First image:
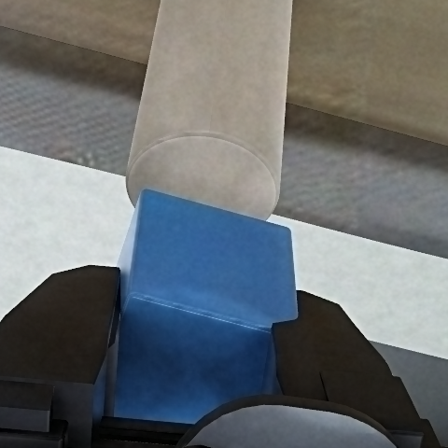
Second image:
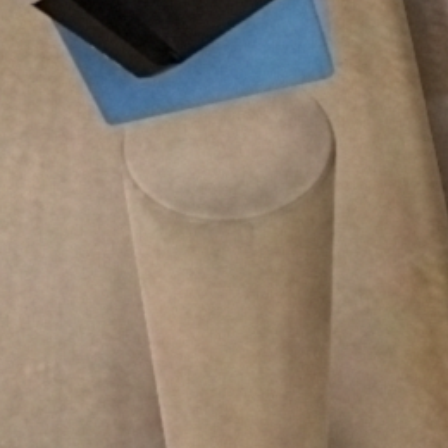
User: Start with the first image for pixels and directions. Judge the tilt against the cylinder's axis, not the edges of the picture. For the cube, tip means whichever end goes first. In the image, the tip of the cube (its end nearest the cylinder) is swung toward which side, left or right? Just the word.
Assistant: left
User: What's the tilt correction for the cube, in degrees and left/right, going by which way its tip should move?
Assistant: 3° right
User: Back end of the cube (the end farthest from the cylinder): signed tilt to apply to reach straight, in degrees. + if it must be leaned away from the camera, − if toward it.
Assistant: 14°
